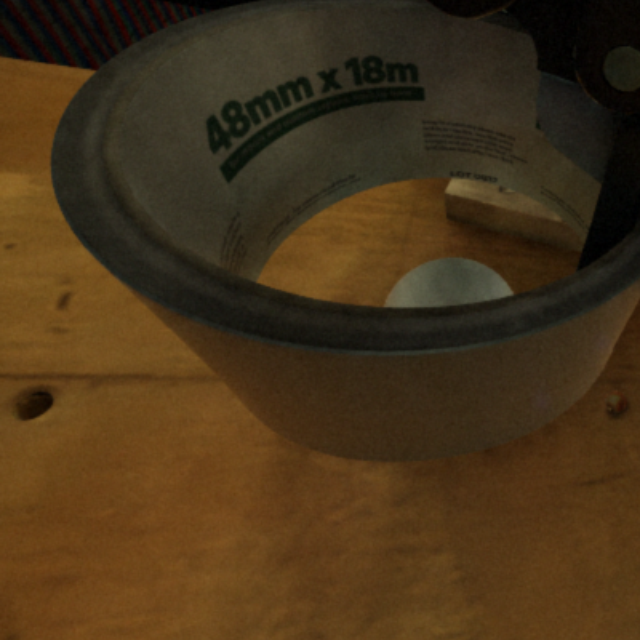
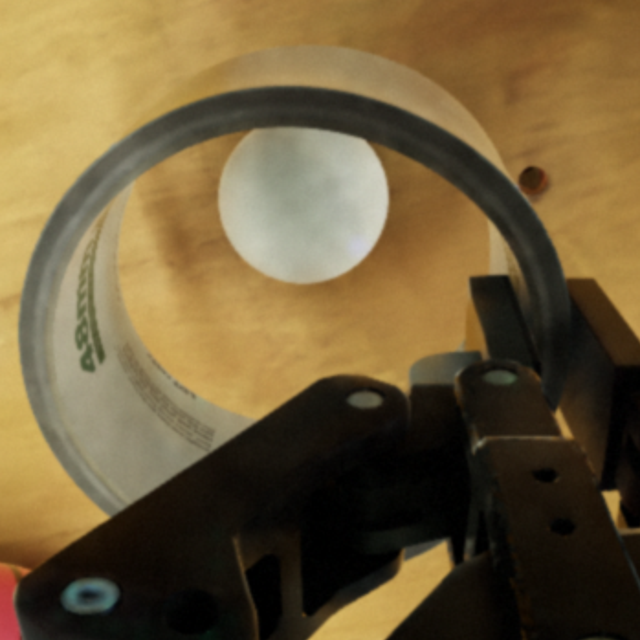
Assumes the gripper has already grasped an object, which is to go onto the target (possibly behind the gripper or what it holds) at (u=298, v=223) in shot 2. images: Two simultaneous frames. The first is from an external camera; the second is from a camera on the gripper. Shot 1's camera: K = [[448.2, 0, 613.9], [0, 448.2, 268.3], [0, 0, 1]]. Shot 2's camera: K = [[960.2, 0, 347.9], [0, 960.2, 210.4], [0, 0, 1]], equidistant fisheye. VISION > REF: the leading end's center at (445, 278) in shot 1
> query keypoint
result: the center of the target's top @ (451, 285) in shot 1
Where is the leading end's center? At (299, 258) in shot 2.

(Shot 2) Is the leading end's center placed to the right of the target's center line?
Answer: yes
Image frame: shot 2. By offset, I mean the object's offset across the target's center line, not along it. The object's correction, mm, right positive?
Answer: -1.7 mm
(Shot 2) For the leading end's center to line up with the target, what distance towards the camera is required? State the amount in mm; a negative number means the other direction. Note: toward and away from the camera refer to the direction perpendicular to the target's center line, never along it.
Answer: 4.4
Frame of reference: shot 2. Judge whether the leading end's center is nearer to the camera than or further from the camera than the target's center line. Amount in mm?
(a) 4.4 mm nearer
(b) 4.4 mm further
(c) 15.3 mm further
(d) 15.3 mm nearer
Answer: b
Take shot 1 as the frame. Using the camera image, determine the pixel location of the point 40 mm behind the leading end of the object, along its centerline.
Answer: (435, 149)
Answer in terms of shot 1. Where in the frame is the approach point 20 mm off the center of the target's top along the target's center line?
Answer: (448, 236)
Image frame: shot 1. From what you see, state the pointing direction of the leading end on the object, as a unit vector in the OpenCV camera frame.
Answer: [-0.24, 0.61, 0.75]
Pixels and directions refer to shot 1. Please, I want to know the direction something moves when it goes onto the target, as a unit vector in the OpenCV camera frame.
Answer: [-0.24, 0.61, 0.75]
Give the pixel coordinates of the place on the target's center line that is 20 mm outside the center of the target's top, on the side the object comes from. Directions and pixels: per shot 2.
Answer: (291, 254)
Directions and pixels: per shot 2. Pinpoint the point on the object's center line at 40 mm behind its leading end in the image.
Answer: (286, 339)
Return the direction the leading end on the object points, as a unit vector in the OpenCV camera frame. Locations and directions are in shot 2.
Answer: [0.01, -0.29, 0.96]
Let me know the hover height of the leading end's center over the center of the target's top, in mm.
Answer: 9.5 mm
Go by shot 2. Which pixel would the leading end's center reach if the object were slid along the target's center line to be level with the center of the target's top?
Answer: (302, 243)
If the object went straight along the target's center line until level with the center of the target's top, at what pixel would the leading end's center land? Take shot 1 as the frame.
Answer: (446, 299)
